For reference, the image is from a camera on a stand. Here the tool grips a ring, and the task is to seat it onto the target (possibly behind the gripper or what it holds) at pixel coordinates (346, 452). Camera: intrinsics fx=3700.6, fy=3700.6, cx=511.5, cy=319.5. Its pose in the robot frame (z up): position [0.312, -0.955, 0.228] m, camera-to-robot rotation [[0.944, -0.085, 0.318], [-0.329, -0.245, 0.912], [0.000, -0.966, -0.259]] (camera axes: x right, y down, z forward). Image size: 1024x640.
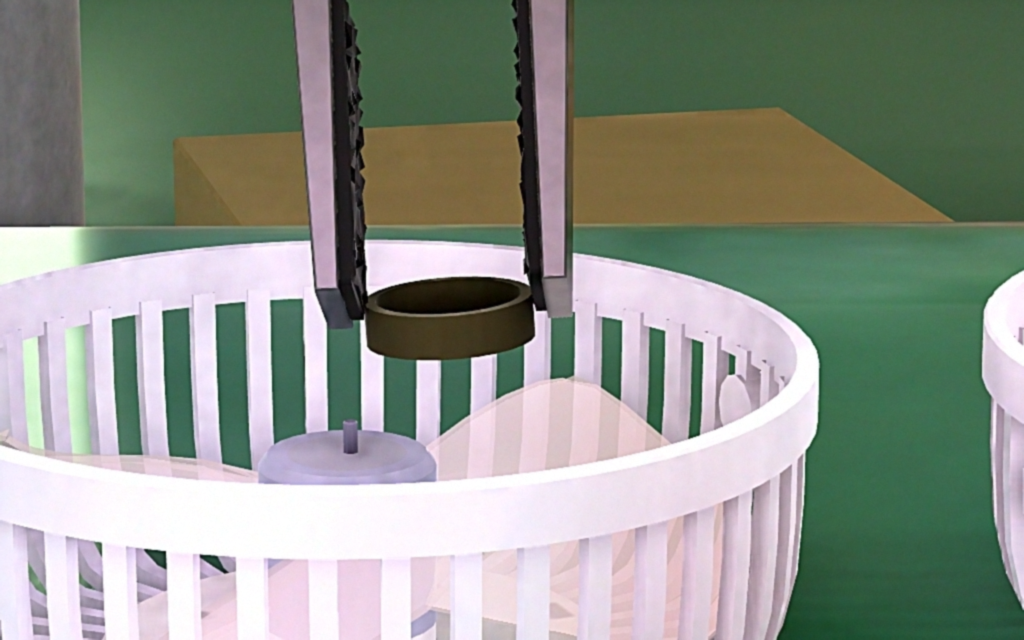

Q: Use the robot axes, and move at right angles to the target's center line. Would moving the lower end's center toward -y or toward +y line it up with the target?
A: +y
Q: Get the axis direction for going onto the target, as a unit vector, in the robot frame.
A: [0.00, 0.00, -1.00]
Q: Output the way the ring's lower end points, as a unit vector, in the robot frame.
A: [0.05, -0.04, -1.00]
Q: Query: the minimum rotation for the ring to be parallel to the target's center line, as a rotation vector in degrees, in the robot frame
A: [2, 3, 0]
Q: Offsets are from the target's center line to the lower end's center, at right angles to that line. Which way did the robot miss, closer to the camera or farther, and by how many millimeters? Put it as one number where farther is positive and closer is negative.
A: -2.0 mm
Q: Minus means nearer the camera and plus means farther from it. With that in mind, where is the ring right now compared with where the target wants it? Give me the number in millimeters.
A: -2.0 mm
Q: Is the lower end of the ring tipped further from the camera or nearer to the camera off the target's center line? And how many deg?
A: 1° nearer
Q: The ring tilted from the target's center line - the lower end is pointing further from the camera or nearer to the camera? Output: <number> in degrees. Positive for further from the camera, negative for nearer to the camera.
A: -1
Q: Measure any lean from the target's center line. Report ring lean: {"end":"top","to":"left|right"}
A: {"end":"top","to":"left"}
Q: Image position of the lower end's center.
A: (451,338)
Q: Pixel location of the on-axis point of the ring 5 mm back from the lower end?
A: (449,310)
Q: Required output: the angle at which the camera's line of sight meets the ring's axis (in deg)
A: 76
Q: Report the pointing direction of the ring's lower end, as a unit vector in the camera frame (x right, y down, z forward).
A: [0.06, 0.97, 0.24]
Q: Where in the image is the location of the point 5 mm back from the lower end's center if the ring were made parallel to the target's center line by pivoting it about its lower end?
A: (451,310)
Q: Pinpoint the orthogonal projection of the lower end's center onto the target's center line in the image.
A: (345,336)
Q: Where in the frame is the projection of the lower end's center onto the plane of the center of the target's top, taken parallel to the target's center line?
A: (451,455)
